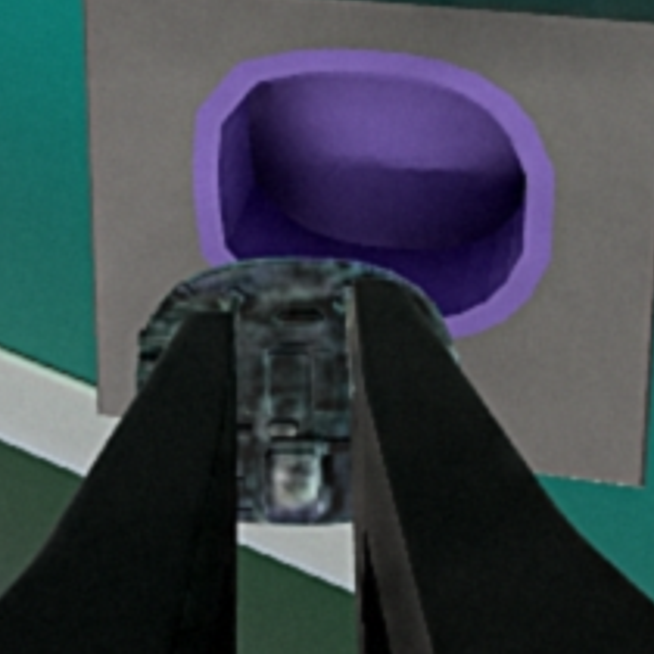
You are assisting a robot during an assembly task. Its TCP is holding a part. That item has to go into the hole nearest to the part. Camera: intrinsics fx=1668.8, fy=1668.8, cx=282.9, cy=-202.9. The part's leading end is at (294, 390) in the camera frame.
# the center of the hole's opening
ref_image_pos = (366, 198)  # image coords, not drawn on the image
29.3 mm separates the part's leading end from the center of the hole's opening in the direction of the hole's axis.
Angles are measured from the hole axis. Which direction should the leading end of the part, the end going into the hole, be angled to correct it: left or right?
right
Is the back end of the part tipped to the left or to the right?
right
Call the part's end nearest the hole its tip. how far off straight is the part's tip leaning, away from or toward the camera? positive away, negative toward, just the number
+11.6°
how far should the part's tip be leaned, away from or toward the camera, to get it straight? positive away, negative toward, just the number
-11.6°
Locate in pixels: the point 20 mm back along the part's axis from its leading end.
(296, 542)
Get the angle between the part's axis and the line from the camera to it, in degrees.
26.9°
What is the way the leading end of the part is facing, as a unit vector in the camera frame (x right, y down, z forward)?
[0.00, -0.13, 0.99]
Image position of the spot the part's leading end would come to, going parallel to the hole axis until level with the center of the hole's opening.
(357, 196)
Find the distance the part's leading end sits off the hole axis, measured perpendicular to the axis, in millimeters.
0.9 mm
